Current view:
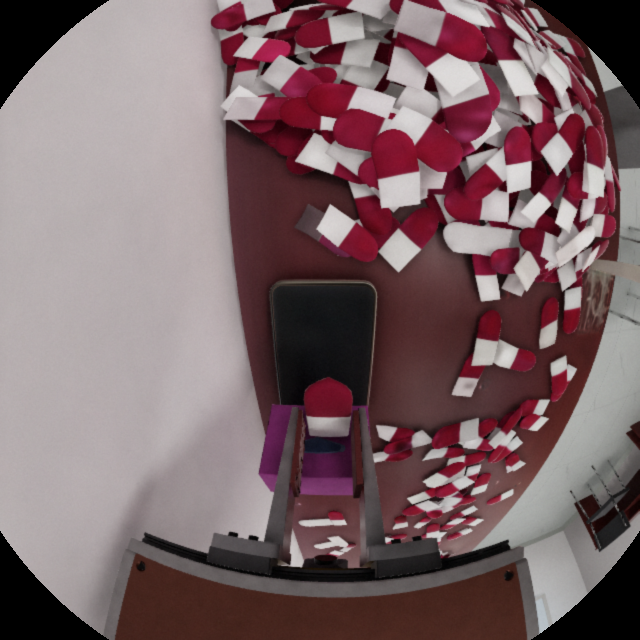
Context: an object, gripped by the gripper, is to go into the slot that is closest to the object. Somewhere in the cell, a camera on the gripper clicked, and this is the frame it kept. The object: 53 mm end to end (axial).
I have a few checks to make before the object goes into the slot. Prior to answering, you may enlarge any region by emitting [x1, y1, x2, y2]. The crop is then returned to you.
[270, 370, 390, 490]
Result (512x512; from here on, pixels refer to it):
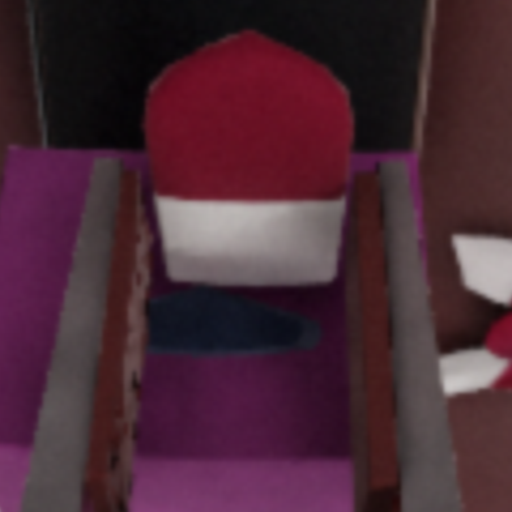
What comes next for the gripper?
Shift the object 7.7 mm left and 5.8 mm towards the camera. Then slide it straight in.
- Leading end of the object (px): (251, 272)
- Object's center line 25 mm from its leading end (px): (249, 181)
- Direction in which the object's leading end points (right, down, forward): [0.04, 0.79, 0.61]
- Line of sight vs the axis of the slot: 26.9°
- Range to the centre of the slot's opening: 16.8 cm
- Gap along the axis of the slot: 3.0 mm
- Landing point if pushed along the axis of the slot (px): (251, 281)
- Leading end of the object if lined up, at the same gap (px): (200, 311)
